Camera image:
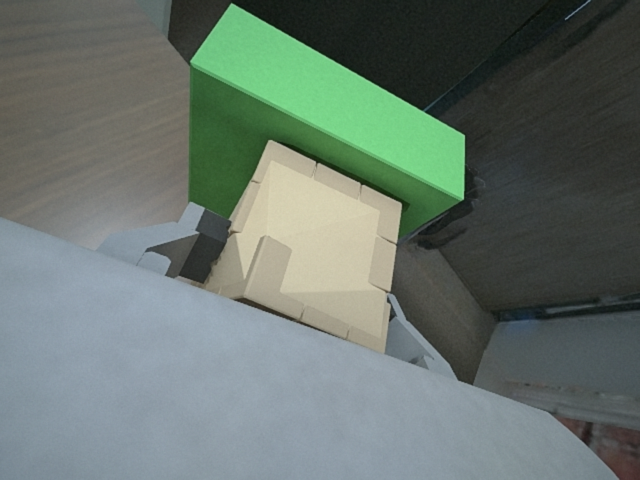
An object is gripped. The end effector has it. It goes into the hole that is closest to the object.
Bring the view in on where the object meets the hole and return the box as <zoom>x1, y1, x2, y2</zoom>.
<zoom>170, 60, 480, 370</zoom>
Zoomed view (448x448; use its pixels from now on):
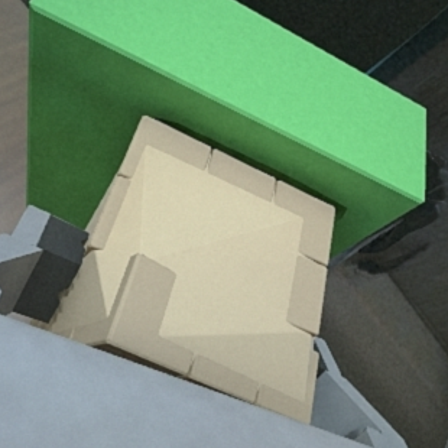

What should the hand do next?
Move the object 3.4 mm right and 4.5 mm farther from the camera. Then slide it straight in.

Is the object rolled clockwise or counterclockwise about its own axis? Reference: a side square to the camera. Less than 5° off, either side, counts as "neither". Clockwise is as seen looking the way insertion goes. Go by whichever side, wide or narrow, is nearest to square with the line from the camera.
clockwise
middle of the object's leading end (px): [206, 210]
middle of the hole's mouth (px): [216, 214]
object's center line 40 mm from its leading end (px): [169, 335]
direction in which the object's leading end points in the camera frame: [0.23, -0.86, 0.45]
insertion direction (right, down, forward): [0.23, -0.86, 0.46]
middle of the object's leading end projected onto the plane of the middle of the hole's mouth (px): [208, 203]
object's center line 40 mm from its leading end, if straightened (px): [169, 335]
